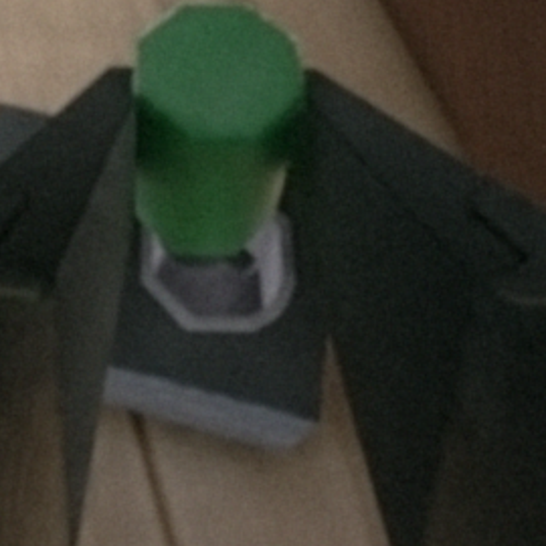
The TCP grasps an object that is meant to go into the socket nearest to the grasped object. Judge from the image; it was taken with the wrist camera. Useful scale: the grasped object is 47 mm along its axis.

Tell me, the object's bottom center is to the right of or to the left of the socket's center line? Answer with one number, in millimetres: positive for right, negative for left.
-3.5

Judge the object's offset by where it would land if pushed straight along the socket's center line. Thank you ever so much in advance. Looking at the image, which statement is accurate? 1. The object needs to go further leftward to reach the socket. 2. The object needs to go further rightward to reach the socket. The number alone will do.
2

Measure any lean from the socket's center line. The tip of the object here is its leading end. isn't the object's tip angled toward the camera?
yes

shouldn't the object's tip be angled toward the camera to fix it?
no

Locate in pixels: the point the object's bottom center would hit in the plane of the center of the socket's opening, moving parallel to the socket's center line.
(197, 238)

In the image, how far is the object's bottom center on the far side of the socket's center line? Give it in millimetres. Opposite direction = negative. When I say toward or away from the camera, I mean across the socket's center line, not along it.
1.4

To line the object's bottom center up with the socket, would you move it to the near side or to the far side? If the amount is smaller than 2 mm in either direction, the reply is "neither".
neither

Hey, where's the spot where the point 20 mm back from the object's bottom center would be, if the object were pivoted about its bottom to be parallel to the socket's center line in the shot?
(203, 185)

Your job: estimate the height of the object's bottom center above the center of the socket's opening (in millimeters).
3.3

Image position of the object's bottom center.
(197, 231)

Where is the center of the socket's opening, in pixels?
(216, 250)

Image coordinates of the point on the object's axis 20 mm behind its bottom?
(205, 172)
